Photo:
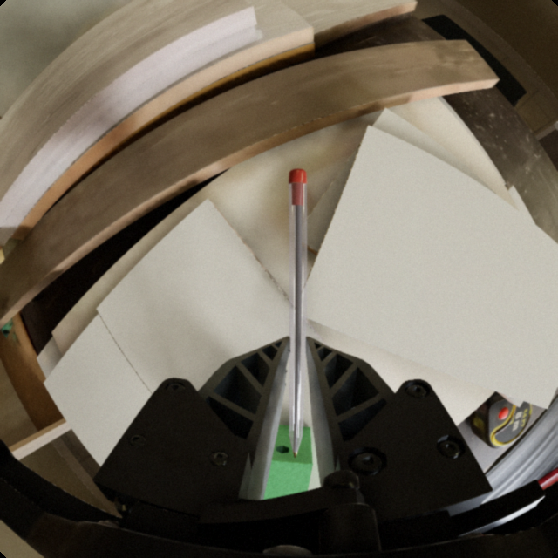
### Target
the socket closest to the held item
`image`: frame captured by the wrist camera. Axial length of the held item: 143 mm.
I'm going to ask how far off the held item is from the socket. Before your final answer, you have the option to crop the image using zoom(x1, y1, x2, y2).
zoom(260, 400, 360, 500)
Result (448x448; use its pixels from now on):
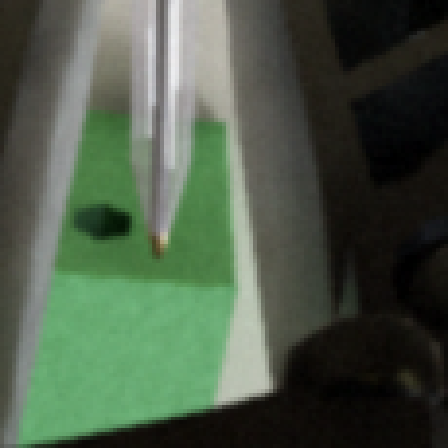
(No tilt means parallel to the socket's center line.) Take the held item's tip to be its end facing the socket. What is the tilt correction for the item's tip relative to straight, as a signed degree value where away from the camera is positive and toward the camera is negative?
-12°
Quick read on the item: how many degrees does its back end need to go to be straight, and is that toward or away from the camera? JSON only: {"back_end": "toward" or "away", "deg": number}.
{"back_end": "away", "deg": 12}
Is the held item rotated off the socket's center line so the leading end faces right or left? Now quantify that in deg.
4° right
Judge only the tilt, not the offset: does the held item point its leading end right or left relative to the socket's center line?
right
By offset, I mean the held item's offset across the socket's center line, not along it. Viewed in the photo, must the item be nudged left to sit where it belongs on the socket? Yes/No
Yes
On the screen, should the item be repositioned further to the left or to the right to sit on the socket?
It should be repositioned further to the left.
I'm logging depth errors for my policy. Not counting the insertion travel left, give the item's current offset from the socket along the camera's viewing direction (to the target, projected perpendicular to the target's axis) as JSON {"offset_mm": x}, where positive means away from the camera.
{"offset_mm": -7.8}
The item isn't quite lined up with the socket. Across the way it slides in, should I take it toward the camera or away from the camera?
away
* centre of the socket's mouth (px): (102, 221)
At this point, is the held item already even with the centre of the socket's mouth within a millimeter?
yes
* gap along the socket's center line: 0.6 mm
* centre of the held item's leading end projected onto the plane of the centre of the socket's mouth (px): (157, 262)
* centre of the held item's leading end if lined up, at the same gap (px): (103, 218)
